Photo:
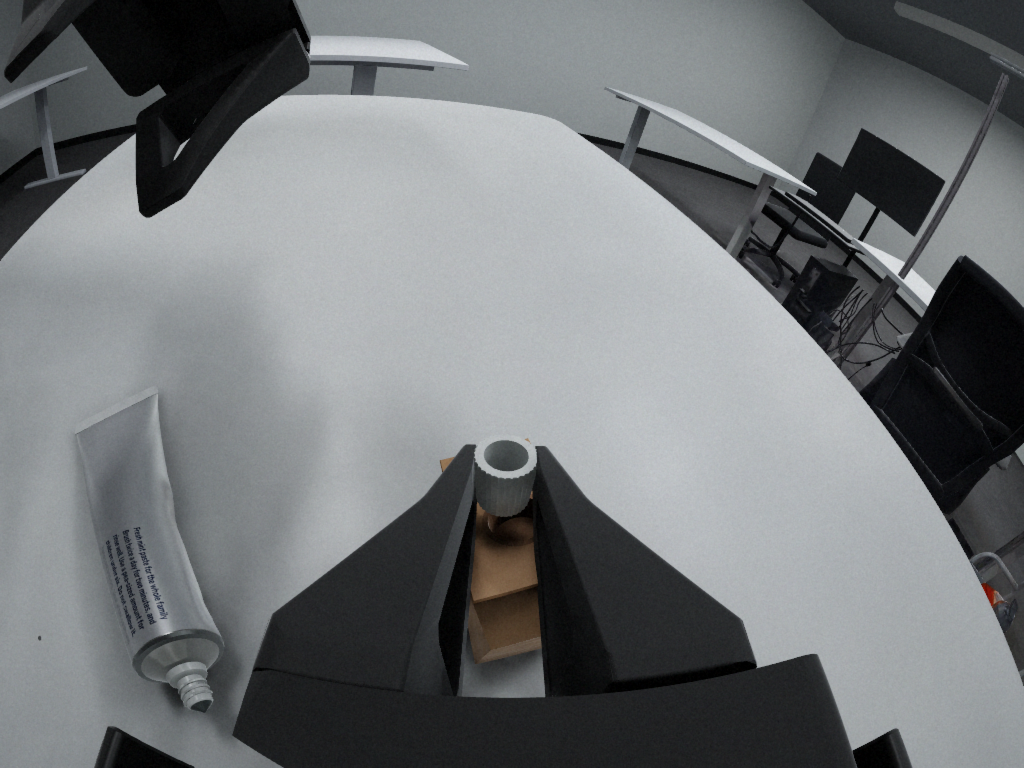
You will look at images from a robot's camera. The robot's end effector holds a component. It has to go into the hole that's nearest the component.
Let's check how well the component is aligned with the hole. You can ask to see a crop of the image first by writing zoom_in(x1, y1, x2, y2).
zoom_in(450, 410, 610, 570)
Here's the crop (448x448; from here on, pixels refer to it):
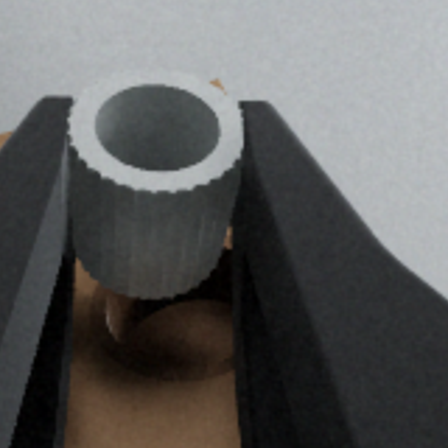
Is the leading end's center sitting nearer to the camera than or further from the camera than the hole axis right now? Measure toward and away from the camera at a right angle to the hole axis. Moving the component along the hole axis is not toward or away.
further
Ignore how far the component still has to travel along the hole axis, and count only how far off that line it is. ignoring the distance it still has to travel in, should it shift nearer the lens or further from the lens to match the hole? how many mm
nearer the lens, 0.8 mm
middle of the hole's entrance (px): (187, 302)
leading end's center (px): (146, 246)
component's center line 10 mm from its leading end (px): (153, 174)
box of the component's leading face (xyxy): [72, 192, 220, 304]
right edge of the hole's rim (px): (268, 288)
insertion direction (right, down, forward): [0.10, 0.83, 0.55]
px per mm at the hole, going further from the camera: 7.6
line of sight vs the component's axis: 41°
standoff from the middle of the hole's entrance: 8.5 mm
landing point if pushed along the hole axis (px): (156, 302)
